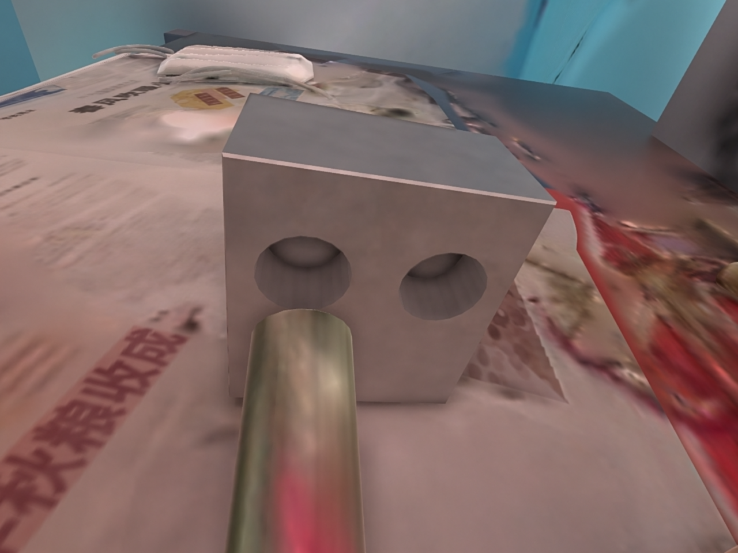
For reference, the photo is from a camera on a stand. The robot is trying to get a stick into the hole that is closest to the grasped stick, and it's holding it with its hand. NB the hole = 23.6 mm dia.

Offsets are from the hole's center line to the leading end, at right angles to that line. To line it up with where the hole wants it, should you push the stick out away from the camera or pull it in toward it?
Pull in
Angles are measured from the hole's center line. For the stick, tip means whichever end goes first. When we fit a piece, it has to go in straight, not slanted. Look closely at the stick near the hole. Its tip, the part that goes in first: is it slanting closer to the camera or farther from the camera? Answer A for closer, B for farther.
A
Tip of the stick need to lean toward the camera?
No
